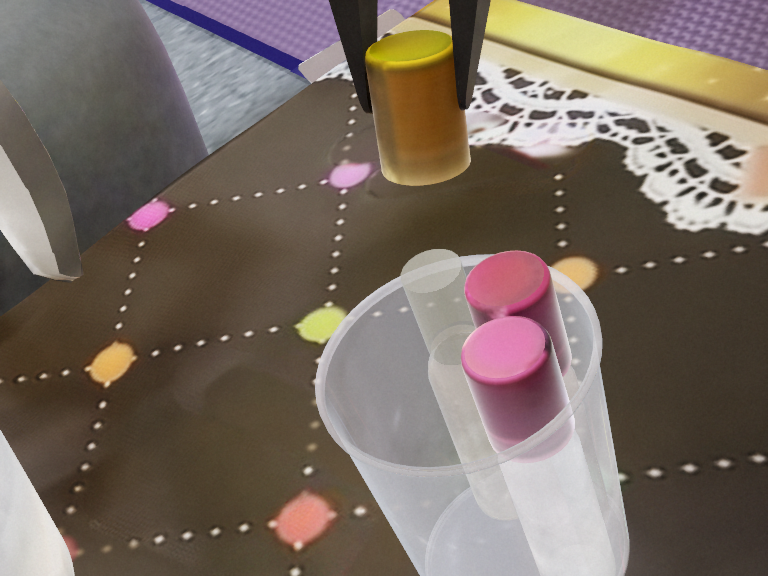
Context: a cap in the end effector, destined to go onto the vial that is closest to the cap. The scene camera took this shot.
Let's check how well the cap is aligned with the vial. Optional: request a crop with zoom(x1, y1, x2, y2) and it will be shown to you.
zoom(150, 0, 560, 410)
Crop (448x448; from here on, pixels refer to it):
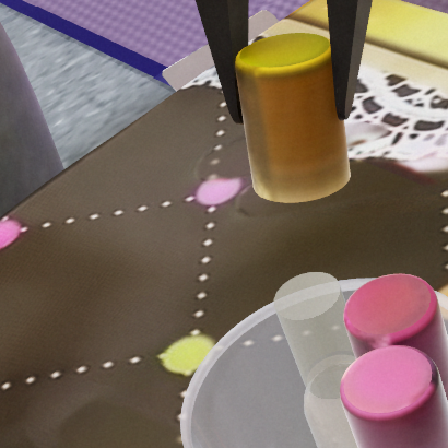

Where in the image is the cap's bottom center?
(301, 180)

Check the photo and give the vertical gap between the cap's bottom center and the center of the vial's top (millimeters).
22

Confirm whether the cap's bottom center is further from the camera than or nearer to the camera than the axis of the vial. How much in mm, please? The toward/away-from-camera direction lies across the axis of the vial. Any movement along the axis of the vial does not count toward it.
3 mm further

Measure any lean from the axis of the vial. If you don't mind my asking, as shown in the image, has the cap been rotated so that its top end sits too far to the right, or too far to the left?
Its top end sits 10° too far to the right.

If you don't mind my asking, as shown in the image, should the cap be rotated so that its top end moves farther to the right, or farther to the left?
Its top end should move 10° farther to the left.

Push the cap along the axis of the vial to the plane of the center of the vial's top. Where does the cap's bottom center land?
(333, 273)

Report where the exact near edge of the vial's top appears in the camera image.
(314, 317)

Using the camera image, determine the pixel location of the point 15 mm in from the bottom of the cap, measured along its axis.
(290, 99)

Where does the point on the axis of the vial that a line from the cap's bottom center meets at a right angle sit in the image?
(273, 202)

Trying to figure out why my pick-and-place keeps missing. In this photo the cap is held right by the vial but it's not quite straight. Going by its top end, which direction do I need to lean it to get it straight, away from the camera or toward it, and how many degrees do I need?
Toward the camera, 9°

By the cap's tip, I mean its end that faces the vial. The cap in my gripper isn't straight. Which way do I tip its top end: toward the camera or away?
Toward the camera.

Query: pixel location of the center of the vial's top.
(306, 295)
